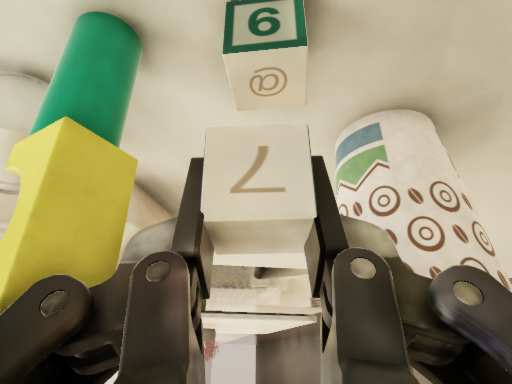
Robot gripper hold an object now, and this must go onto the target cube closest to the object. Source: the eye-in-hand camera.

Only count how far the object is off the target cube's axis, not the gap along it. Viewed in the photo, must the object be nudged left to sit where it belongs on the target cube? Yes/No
No
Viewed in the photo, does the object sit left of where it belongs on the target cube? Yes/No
Yes
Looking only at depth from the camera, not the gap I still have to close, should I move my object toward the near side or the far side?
Toward the far side.
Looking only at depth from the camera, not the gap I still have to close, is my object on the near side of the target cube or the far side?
It's on the near side.
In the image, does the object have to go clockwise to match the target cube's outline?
No.
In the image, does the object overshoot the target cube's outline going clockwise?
Yes.
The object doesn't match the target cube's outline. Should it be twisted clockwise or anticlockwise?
anticlockwise
